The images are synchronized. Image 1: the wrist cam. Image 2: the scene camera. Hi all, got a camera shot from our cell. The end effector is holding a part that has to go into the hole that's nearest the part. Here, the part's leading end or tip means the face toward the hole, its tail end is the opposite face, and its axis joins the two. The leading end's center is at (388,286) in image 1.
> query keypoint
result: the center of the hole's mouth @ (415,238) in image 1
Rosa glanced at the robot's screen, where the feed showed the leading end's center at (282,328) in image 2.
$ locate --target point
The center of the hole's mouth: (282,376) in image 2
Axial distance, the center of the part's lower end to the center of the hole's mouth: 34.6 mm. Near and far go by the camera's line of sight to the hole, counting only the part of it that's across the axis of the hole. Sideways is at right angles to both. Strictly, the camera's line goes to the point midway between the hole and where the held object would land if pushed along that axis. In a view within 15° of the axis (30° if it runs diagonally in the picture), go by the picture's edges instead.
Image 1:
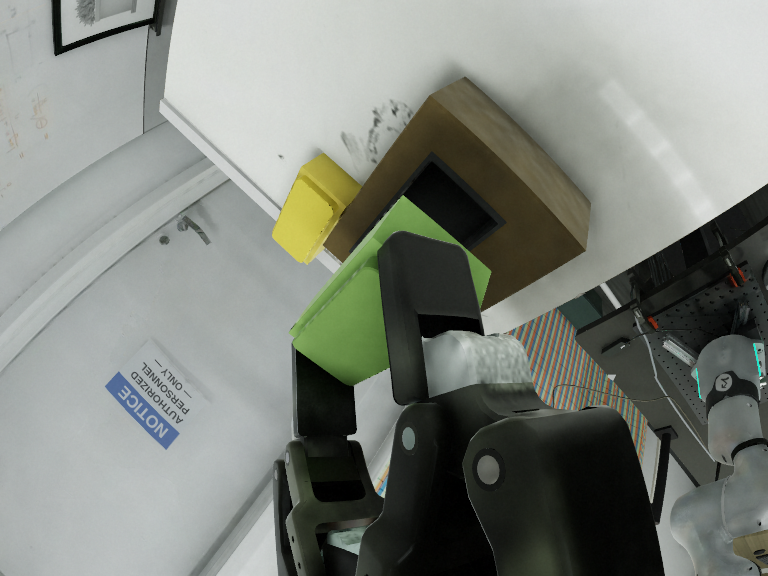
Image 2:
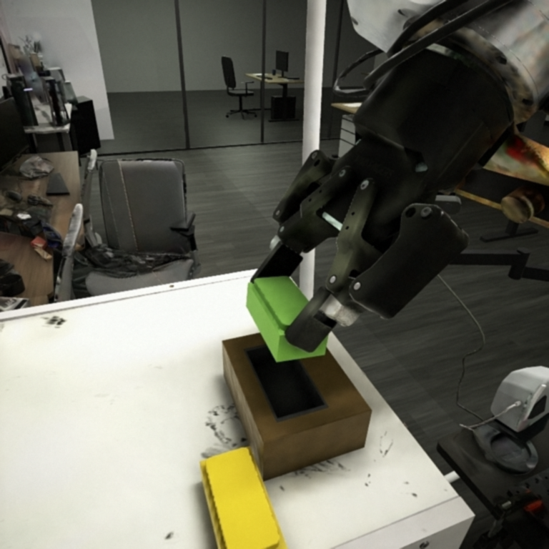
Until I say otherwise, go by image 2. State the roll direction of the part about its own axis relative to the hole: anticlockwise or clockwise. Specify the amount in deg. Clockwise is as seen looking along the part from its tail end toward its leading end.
1° clockwise

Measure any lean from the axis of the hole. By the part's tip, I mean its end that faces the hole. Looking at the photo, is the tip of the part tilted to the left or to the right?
To the left.

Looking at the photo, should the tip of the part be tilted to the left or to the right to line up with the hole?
To the right.

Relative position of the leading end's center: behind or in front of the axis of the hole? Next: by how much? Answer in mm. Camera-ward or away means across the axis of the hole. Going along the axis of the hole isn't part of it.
8.4 mm behind

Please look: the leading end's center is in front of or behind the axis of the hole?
behind

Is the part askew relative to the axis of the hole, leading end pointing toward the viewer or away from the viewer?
toward

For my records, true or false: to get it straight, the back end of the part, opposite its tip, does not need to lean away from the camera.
True
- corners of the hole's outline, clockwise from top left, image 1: (430,159), (498,224), (404,296), (353,250)
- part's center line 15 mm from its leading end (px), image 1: (368,319)
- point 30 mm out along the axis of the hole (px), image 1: (379,284)
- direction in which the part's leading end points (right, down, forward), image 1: [0.39, -0.67, 0.64]
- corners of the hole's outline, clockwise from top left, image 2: (246,351), (287,342), (324,404), (277,418)
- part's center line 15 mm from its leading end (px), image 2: (284,309)
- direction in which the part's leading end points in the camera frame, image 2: [-0.10, 0.89, 0.45]
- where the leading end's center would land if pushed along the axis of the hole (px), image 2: (280,367)
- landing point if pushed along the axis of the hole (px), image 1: (430,230)

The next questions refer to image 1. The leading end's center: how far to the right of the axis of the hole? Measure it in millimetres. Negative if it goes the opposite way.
2.6

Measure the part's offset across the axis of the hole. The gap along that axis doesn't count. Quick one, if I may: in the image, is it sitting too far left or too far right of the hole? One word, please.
right
